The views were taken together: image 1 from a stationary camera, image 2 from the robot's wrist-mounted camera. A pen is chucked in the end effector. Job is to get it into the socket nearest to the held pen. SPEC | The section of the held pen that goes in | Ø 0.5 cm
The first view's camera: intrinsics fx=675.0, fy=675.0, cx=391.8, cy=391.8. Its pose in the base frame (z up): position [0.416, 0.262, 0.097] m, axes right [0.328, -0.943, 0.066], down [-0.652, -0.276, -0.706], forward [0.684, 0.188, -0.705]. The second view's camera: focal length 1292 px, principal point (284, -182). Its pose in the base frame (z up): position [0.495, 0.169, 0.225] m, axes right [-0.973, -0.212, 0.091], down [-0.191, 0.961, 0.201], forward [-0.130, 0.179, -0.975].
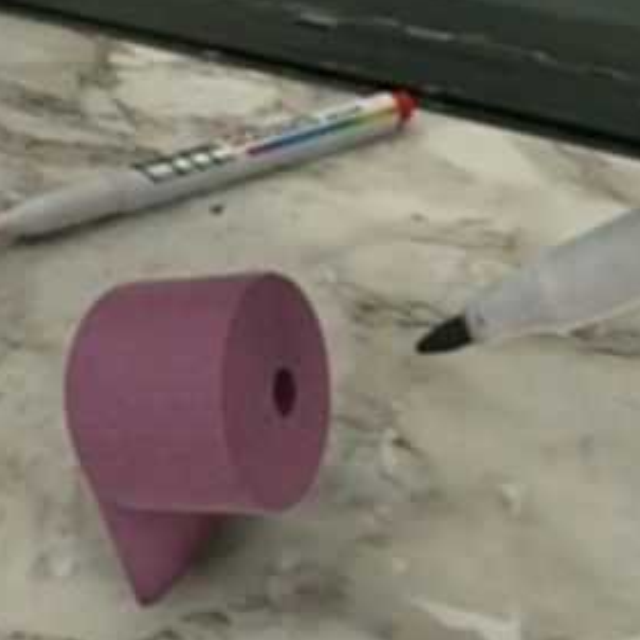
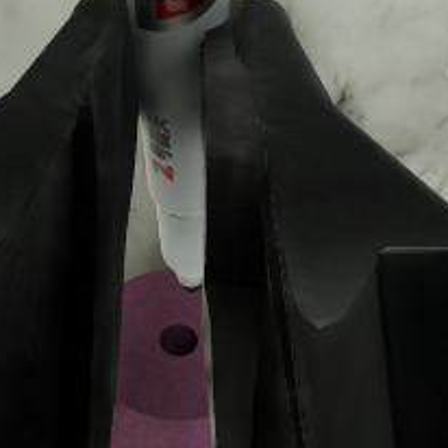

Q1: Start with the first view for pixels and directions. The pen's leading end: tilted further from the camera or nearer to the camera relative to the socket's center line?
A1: Further

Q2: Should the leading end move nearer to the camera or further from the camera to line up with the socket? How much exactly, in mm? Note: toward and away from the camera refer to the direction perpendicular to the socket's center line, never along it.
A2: Further, 4.8 mm

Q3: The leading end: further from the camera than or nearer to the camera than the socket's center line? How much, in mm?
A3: Nearer, 4.8 mm

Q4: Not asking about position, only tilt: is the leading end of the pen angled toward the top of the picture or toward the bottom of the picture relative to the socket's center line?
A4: Down

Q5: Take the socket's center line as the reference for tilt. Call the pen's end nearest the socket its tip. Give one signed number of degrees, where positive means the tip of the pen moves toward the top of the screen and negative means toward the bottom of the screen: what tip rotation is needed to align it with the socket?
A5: 19
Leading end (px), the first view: (416, 350)
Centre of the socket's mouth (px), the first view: (284, 392)
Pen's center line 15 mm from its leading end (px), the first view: (545, 295)
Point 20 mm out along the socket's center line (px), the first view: (441, 389)
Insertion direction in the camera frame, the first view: [-0.95, 0.02, 0.31]
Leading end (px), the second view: (192, 291)
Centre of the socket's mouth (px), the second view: (178, 340)
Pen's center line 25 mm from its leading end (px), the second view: (188, 218)
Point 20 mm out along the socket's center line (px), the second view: (188, 250)
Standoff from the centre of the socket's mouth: 18.4 mm
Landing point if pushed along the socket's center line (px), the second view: (182, 374)
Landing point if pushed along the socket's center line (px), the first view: (264, 355)

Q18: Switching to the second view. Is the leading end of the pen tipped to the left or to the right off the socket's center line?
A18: Right

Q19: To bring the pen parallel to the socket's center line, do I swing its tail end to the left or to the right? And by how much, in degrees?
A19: Right, 4°
